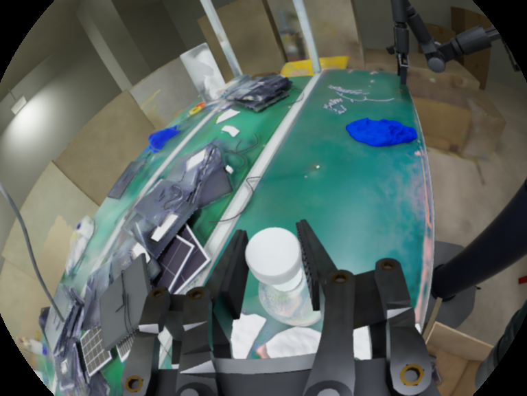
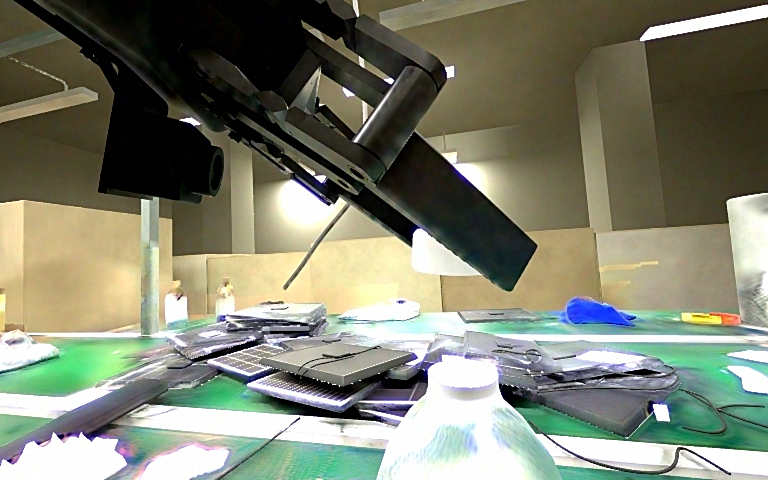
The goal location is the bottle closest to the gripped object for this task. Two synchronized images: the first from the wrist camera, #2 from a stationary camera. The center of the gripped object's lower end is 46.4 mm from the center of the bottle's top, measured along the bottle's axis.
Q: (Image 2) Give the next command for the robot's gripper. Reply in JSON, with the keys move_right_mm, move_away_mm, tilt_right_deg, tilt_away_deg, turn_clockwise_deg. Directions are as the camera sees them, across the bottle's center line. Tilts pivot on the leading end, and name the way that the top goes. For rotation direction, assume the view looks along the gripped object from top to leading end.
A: {"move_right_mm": 0.7, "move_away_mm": 3.9, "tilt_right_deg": -4, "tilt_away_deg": 7, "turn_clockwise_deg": 0}
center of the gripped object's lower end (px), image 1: (275, 260)
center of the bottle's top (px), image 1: (285, 275)
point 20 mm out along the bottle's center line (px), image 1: (280, 268)
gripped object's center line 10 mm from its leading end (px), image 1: (273, 254)
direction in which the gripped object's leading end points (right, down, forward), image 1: [0.17, 0.62, 0.76]
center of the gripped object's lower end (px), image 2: (452, 268)
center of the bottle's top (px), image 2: (461, 372)
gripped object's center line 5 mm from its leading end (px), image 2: (452, 256)
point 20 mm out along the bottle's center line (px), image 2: (458, 326)
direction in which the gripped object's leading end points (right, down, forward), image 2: [0.01, 1.00, 0.07]
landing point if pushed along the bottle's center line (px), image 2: (460, 375)
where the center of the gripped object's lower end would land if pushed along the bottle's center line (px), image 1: (289, 277)

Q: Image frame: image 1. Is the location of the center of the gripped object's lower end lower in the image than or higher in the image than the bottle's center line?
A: lower

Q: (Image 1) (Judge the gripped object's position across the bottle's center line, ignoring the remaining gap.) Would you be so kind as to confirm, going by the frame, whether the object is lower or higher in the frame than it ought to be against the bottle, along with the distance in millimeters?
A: Lower, 2 mm
